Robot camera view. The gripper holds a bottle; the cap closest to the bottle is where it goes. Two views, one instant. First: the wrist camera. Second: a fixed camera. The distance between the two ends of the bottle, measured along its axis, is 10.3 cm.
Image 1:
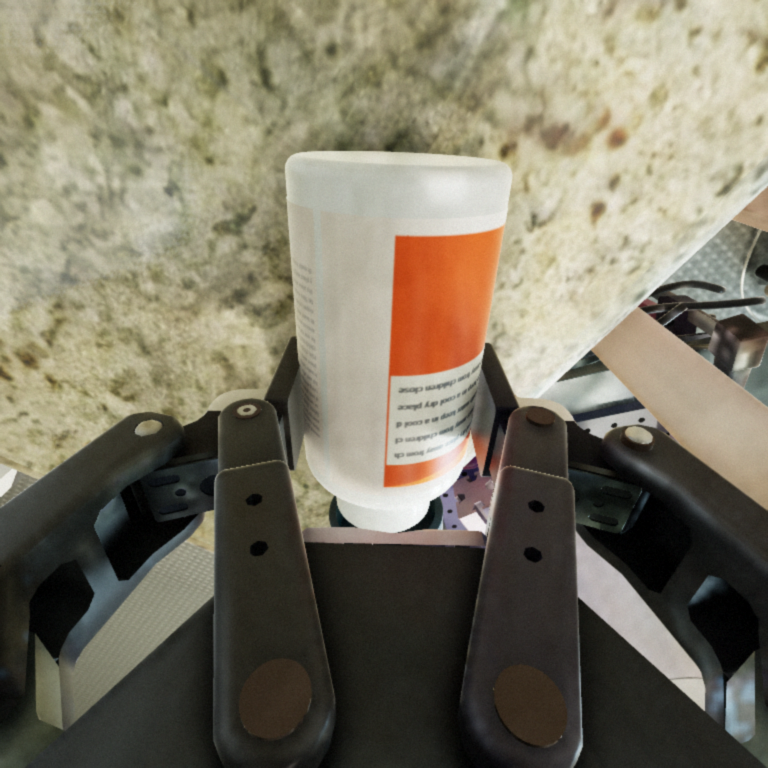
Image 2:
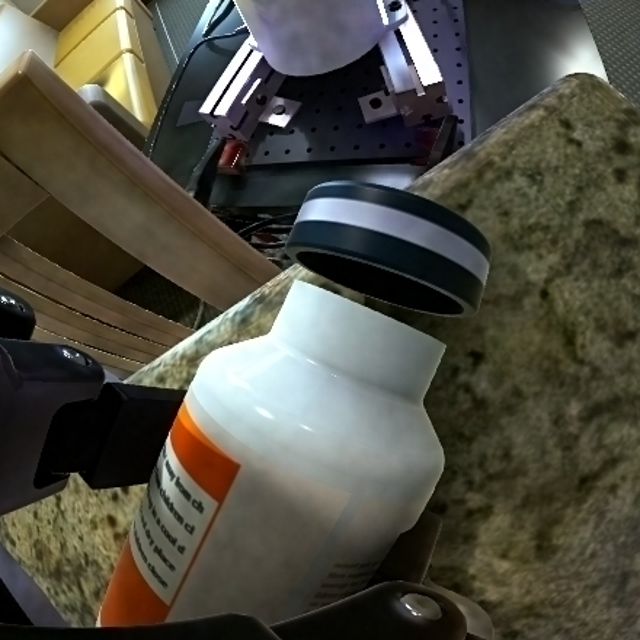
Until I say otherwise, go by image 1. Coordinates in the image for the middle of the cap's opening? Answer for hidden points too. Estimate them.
[385, 506]
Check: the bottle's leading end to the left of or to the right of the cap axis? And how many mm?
1 mm left
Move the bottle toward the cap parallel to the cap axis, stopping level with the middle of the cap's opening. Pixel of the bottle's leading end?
[384, 508]
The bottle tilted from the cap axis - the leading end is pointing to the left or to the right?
Left
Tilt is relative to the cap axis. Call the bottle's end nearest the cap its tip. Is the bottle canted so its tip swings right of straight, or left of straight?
Left
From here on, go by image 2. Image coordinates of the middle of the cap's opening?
[378, 286]
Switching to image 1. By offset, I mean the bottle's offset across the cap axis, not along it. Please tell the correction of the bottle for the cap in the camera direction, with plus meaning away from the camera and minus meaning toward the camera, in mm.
+1 mm
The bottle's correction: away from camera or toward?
Away from the camera.
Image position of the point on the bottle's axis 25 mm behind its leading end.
[386, 437]
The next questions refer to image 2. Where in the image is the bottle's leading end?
[369, 314]
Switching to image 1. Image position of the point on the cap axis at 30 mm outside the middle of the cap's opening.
[380, 438]
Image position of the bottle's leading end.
[383, 496]
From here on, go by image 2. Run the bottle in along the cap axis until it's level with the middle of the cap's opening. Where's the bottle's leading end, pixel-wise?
[379, 286]
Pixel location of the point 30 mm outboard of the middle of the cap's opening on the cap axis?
[326, 429]
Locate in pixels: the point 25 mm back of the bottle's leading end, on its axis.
[315, 430]
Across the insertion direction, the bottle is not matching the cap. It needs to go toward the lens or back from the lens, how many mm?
Back from the lens, 1 mm.
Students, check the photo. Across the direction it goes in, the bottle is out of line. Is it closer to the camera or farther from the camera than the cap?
Closer
